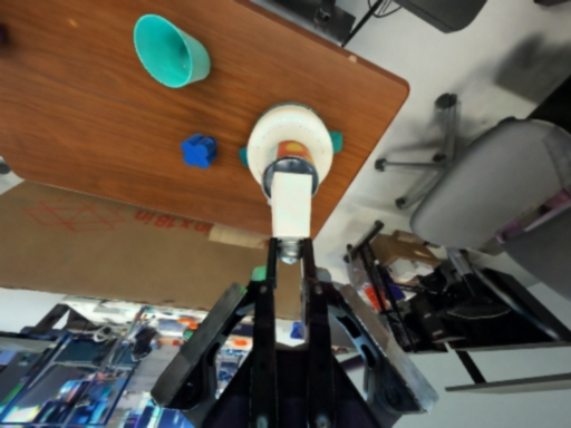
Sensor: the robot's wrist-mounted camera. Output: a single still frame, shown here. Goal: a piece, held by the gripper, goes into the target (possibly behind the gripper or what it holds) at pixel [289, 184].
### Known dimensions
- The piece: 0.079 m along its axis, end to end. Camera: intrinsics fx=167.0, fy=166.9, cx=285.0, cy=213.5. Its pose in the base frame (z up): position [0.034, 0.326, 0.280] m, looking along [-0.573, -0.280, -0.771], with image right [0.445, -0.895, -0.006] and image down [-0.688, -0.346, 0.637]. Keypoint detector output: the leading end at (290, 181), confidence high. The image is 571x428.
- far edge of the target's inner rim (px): (290, 205)
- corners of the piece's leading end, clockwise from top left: (274, 170), (312, 174), (302, 189), (270, 187)
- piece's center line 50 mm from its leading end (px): (290, 230)
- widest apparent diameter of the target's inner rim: 52 px
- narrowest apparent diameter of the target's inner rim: 46 px
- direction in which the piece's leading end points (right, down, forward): [0.00, -0.96, 0.27]
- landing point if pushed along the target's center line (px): (289, 175)
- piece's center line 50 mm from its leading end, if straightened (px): (291, 212)

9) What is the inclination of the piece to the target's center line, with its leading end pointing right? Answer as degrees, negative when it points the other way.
1

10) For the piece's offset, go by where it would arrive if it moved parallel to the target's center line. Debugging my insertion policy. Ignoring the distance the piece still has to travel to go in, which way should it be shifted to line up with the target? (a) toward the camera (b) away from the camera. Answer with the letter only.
b

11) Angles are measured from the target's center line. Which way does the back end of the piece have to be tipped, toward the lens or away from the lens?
Toward the lens

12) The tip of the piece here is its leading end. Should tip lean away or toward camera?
away

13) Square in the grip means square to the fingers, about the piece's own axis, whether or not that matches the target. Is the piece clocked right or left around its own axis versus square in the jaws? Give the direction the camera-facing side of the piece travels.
right

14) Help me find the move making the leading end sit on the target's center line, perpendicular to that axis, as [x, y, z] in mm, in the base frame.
[-10.3, -5.4, 0.0]

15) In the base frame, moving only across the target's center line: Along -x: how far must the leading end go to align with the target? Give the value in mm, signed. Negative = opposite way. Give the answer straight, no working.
10

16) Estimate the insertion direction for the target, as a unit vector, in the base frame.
[0.00, 0.00, -1.00]
